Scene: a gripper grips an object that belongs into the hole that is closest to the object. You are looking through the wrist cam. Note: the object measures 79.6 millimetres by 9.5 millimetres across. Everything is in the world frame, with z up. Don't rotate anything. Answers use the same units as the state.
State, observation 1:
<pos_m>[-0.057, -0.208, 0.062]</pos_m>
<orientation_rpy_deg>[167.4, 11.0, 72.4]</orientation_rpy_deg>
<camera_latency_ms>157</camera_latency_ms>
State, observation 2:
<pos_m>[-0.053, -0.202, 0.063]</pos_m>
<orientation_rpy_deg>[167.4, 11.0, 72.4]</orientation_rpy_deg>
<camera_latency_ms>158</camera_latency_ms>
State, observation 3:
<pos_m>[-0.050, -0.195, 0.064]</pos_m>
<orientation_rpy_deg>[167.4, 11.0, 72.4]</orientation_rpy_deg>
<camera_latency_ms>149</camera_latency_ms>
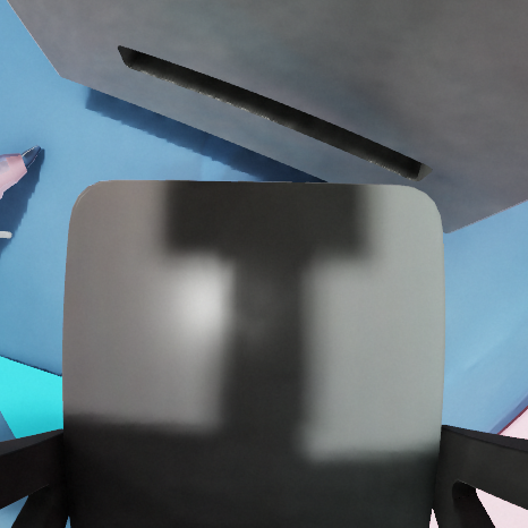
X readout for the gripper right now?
-0.050 m

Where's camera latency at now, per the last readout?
149 ms

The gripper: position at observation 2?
[-0.053, -0.202, 0.063]

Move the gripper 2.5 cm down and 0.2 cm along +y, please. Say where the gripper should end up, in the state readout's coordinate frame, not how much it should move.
[-0.050, -0.193, 0.039]
